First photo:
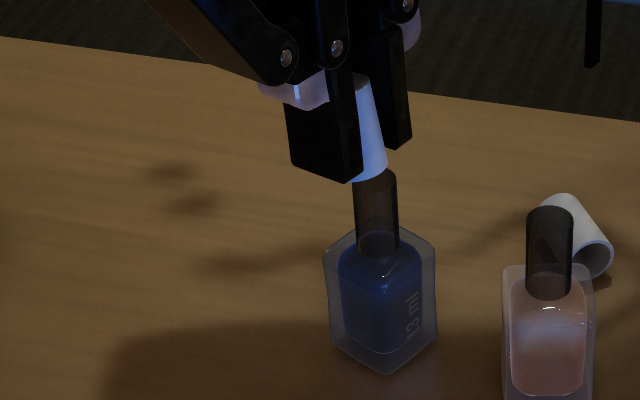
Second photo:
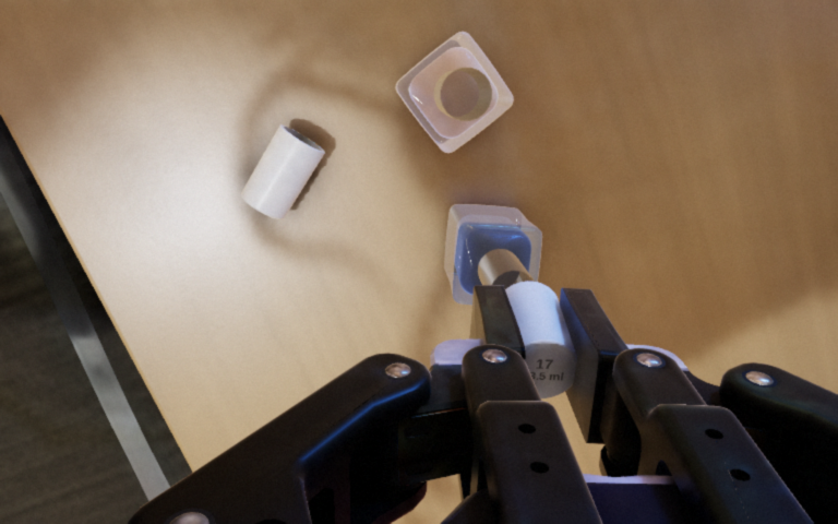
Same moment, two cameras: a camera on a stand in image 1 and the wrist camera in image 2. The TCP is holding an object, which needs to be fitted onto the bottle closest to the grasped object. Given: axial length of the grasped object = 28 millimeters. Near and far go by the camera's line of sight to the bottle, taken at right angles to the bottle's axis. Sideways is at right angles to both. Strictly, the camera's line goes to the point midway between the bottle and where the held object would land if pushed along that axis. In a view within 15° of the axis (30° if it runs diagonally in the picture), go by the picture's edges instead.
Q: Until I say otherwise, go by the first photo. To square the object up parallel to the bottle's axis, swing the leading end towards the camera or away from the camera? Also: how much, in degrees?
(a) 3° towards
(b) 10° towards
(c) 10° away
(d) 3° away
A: c

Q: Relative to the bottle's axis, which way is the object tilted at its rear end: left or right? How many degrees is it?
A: 8° left

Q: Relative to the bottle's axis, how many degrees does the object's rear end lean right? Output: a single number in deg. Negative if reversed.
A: -8
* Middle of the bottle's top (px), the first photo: [373, 179]
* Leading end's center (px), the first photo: [359, 168]
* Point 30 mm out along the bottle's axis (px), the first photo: [368, 95]
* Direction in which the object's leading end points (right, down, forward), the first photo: [0.21, 0.86, 0.46]
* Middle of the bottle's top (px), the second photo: [513, 293]
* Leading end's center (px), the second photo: [526, 309]
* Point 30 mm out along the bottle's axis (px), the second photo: [537, 333]
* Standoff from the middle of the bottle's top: 4.6 mm
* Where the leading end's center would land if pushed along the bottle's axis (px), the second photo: [523, 303]
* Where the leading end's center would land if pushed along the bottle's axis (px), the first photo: [360, 180]

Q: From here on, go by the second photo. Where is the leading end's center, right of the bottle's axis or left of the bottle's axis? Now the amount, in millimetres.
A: 0.9 mm right

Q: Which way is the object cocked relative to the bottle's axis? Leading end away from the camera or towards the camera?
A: Towards
